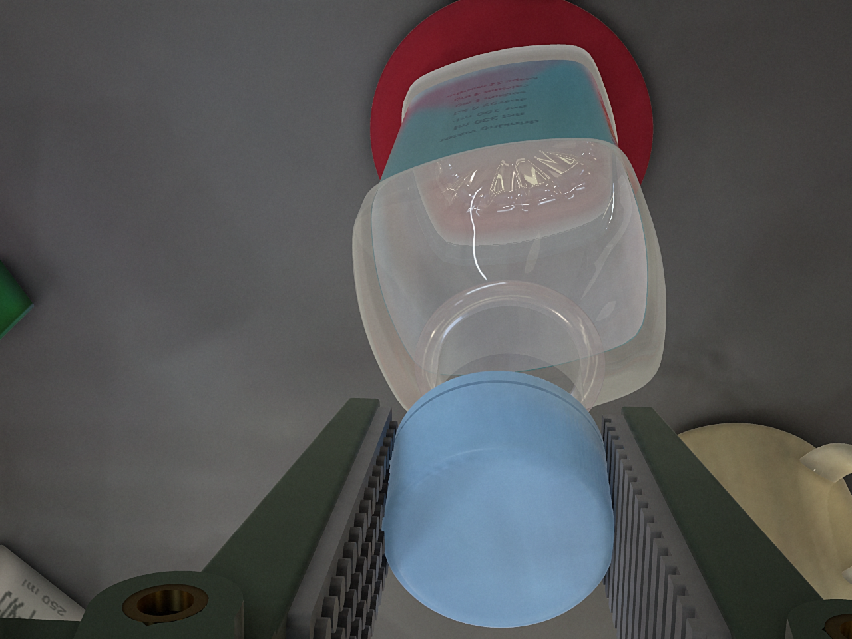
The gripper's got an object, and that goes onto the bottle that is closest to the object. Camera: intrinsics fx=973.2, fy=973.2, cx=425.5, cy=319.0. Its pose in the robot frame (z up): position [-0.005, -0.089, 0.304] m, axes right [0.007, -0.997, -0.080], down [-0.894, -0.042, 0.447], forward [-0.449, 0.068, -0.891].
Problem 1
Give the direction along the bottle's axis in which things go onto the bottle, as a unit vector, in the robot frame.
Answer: [0.00, 0.00, -1.00]
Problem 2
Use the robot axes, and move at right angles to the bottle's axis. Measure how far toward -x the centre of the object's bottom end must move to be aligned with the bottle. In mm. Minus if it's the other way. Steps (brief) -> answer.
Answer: Move to the right ≈ 1.6 mm, along [0.03, -1.00, 0.00]
Move further from the camera ≈ 1.7 mm, along [-1.00, -0.03, 0.00]
x: 1.6 × 0.03 + 1.7 × -1.0 = -1.7 mm
Final answer: 1.7
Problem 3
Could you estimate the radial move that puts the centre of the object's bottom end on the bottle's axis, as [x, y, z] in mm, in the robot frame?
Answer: [-1.6, -1.6, 0.0]
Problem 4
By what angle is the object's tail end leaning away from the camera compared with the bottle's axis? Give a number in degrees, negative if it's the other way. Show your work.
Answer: If it were straight, the object would be seen about 35° from end-on
It's seen about 36° from end-on
Its tail end leans 36 - 35 = 1° further from the camera, so its leading end points nearer to the camera
Final answer: 1
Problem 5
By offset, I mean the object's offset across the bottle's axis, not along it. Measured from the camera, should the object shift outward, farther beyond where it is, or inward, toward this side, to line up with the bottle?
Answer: Outward
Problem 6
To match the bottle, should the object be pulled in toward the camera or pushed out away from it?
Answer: Pushed out
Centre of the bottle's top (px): [509, 369]
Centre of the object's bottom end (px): [497, 460]
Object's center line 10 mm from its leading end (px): [497, 503]
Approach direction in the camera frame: [0.08, -0.45, 0.89]
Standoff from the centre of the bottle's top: 30.4 mm
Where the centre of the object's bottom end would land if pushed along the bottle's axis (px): [500, 360]
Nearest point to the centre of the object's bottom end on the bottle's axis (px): [508, 470]
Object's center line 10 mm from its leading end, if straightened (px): [496, 502]
